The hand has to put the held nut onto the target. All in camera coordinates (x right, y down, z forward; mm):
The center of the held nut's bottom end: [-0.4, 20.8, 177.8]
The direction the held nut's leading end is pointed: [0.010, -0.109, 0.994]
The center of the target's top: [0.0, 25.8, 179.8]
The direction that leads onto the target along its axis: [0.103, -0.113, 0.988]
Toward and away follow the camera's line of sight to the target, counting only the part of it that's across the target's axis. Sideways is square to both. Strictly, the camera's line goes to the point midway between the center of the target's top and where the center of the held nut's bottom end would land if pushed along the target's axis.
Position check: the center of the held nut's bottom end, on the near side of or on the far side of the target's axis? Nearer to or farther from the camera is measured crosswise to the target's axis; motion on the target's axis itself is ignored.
Near side
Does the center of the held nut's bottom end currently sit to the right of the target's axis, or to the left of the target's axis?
Left
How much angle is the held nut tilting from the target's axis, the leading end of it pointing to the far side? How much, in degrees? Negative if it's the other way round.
2
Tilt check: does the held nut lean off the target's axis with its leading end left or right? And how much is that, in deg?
Left, 5°
